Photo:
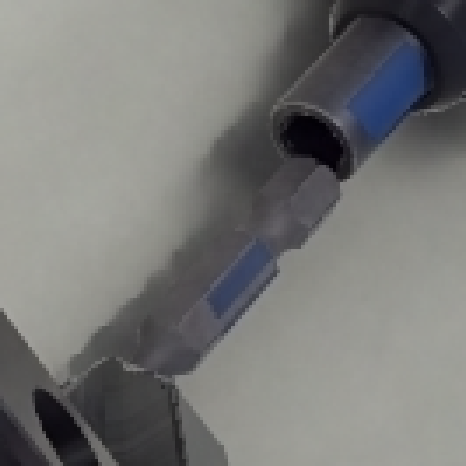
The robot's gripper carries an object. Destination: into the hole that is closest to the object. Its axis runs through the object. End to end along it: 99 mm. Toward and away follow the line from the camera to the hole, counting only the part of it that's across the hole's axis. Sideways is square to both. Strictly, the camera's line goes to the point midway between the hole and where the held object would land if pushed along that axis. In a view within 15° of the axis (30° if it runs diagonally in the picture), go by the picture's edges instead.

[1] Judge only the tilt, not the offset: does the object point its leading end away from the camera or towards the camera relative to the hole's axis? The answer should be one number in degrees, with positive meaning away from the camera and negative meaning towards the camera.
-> 0
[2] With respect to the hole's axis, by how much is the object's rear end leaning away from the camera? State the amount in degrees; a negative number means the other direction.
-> 0
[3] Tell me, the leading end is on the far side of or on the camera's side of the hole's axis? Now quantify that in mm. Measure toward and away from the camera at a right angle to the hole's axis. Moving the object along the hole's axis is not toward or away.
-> 1.6 mm to the far side
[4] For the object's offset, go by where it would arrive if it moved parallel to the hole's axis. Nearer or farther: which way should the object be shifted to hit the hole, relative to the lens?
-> Nearer
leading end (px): (316, 178)
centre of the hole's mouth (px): (311, 144)
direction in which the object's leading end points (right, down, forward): [0.60, -0.61, 0.52]
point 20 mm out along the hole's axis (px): (196, 271)
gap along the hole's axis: 1.5 mm
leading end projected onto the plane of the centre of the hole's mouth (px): (324, 169)
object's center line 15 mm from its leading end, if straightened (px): (231, 273)
